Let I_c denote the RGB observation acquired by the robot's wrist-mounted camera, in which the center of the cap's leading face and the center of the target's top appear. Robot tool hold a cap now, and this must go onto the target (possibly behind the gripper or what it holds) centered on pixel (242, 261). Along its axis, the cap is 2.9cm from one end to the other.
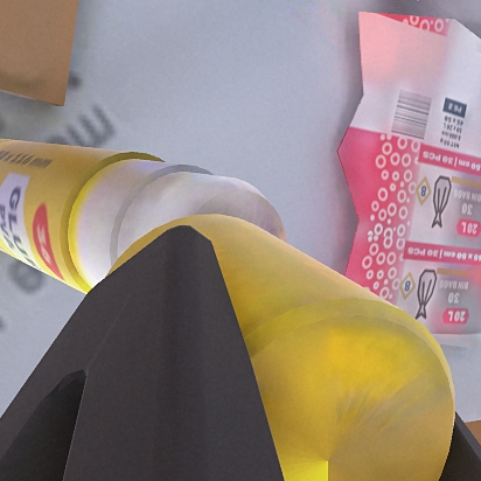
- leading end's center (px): [201, 322]
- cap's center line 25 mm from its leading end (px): [303, 434]
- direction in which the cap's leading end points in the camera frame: [-0.37, -0.25, 0.89]
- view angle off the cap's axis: 30°
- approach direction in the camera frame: [-0.59, -0.15, 0.79]
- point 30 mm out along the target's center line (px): [443, 318]
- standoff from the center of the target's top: 3.8 mm
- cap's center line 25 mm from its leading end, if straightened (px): [364, 394]
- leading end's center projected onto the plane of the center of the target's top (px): [183, 314]

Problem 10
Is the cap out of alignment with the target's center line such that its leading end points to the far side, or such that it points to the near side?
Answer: far side

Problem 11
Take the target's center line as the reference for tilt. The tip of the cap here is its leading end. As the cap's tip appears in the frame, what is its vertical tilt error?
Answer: Tip tilted up

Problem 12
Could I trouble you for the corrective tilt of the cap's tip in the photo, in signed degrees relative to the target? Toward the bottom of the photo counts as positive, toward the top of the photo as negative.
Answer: +11°

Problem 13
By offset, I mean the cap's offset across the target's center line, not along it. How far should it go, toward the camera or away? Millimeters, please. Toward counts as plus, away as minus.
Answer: -5.8 mm

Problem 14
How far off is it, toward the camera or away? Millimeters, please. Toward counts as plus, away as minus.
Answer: +5.8 mm

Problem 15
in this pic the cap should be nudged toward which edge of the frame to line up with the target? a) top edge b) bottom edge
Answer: a
